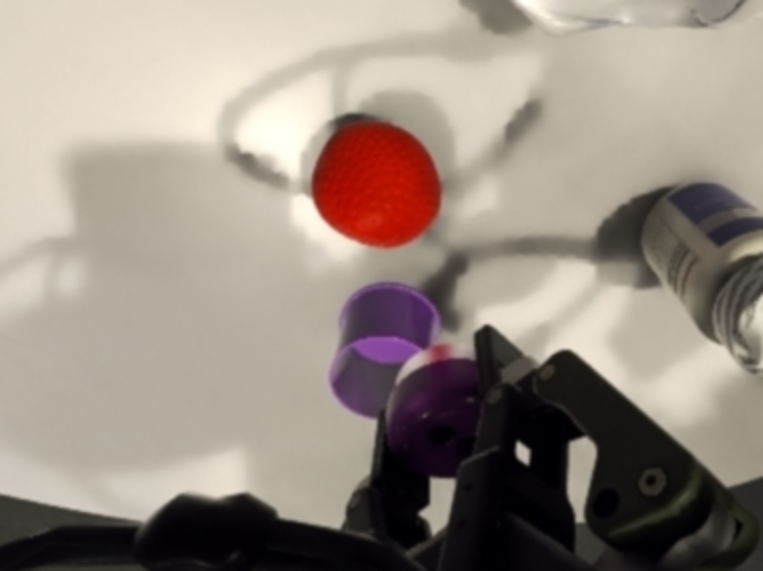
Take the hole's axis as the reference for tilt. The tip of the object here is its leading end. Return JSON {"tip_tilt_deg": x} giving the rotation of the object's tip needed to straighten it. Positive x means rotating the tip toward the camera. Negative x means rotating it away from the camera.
{"tip_tilt_deg": -3}

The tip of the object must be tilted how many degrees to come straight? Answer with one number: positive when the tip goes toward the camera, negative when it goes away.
-3°

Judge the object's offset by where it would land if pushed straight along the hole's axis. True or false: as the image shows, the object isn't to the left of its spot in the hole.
True

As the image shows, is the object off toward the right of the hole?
Yes

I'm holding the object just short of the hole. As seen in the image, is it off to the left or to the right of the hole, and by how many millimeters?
To the right, 25 mm

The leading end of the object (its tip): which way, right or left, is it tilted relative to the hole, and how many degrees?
Left, 4°

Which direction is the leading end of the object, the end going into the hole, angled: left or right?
left

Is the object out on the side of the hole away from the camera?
No
